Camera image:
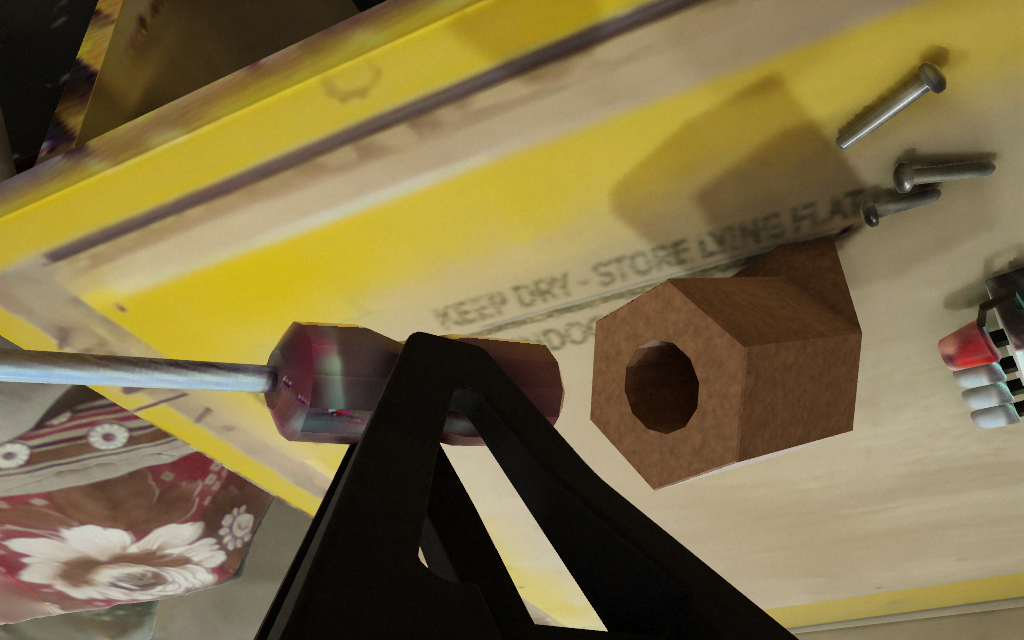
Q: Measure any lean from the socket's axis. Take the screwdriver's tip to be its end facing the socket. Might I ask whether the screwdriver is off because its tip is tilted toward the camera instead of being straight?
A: Yes
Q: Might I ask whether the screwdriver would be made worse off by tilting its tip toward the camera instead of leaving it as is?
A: Yes
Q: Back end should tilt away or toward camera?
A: toward
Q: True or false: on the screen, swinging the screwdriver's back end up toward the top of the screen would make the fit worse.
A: True
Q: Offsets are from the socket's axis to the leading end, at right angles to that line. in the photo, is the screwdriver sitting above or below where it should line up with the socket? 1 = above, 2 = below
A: 1
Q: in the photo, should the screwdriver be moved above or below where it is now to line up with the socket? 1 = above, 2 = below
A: 2
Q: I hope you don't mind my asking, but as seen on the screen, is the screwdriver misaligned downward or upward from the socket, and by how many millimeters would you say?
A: Upward, 2.0 mm
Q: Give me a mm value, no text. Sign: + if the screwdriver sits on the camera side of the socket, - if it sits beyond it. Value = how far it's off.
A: -1.4
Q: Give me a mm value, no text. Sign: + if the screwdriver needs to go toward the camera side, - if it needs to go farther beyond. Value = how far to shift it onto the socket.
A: 1.4
